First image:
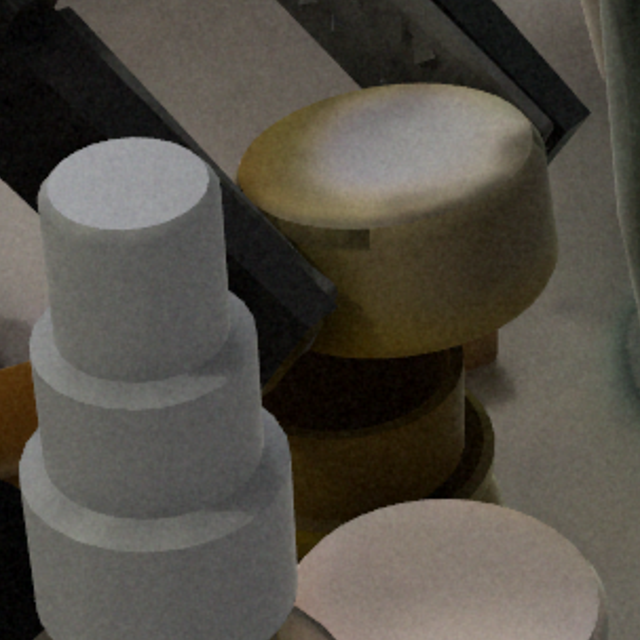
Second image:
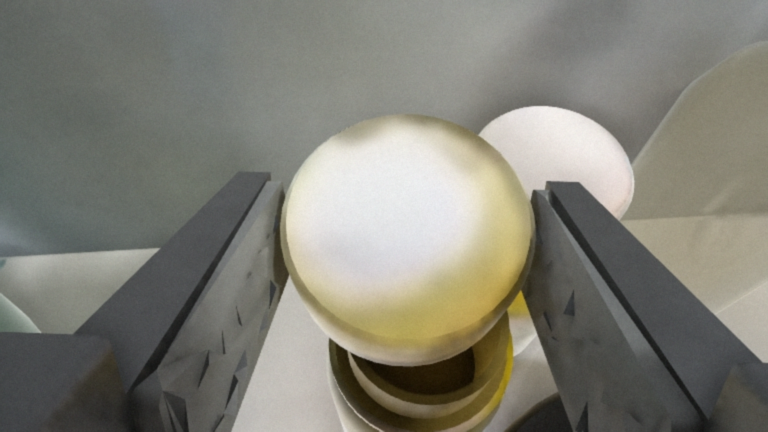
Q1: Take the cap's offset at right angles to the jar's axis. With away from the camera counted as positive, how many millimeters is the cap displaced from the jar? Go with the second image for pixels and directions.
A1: 5 mm

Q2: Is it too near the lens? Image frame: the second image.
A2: No

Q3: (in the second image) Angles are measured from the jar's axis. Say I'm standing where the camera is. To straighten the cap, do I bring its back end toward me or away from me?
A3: Away

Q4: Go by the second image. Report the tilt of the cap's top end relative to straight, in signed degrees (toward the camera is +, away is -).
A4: +8.2°

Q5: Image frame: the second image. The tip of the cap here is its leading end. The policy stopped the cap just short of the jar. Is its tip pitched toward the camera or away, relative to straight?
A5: Its tip is pitched away from the camera.

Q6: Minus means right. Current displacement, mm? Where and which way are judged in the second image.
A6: 5 mm

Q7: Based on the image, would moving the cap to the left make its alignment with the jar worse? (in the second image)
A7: Yes
